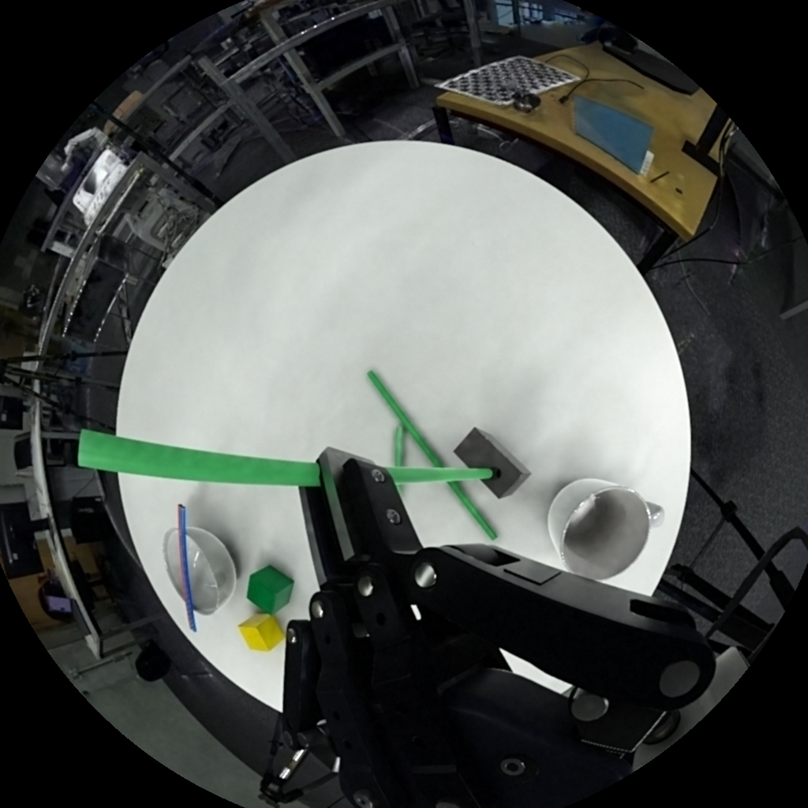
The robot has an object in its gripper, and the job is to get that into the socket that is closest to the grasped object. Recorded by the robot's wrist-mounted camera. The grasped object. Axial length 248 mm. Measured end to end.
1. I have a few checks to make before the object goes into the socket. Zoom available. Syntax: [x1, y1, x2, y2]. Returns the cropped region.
[440, 420, 540, 520]
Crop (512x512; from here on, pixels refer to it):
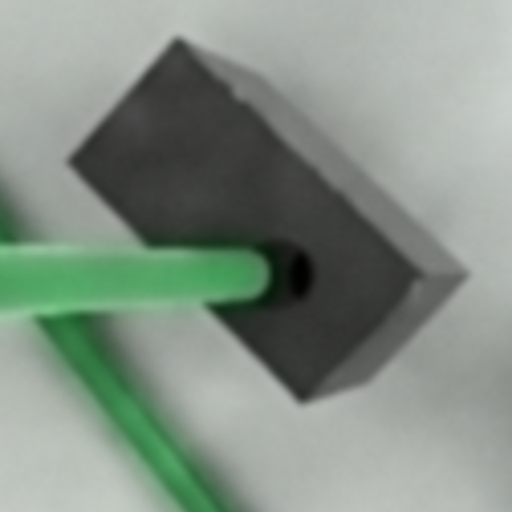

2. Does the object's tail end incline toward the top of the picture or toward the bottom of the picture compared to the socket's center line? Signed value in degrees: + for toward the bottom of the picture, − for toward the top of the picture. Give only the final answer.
1

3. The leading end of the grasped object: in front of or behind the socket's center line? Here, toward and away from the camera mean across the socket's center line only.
Behind

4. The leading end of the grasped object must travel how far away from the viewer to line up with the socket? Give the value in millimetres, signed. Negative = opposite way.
-4.1
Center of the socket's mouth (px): (276, 275)
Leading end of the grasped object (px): (245, 275)
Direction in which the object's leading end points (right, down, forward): [0.55, 0.20, 0.81]

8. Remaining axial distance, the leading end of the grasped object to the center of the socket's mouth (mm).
Can't tell exactly at this size: probably 1 to 27 mm. A closer look would settle it.
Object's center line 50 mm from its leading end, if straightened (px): (140, 274)
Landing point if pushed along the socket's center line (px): (252, 275)
